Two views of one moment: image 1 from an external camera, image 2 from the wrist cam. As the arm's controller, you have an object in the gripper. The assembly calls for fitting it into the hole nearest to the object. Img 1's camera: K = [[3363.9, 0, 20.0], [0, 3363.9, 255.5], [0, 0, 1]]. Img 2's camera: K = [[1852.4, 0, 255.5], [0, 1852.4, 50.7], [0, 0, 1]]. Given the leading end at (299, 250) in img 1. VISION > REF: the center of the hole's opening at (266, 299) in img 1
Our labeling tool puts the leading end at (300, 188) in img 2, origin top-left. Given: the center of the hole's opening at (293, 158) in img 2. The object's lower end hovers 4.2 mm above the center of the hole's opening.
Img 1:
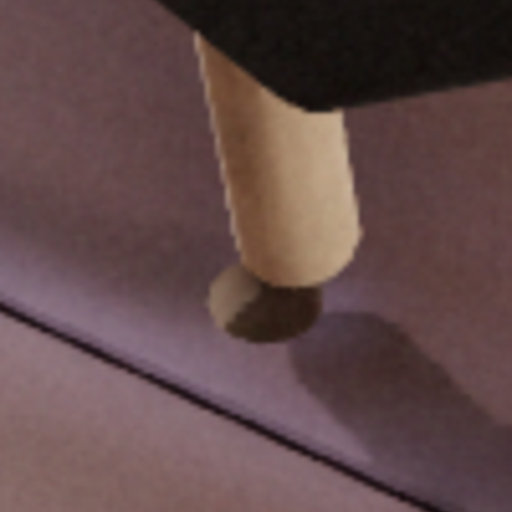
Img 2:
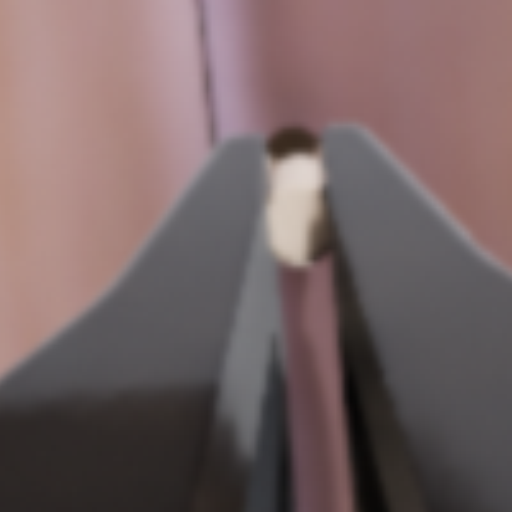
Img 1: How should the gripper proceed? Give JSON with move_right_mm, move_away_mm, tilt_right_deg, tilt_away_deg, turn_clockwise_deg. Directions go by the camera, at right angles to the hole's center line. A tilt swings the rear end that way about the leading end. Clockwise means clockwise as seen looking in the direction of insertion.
{"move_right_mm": -1.6, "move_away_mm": 0.7, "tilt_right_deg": 6, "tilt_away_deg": -3, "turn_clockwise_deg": 0}
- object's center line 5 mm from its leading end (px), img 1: (286, 172)
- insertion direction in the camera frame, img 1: [0.08, 0.67, 0.74]
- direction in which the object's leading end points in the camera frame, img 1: [0.18, 0.69, 0.70]
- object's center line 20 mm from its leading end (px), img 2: (299, 210)
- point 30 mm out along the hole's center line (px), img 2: (303, 233)
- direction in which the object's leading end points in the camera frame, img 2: [0.03, 0.00, 1.00]
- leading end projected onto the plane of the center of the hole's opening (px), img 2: (299, 179)
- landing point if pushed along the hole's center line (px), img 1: (301, 310)
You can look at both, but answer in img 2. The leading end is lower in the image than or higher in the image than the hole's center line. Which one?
lower
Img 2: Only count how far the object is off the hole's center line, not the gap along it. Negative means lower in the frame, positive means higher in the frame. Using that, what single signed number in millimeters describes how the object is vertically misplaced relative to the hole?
-1.7 mm
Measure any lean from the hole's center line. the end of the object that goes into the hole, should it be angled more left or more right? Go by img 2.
left
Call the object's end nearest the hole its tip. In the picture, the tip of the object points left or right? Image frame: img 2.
right
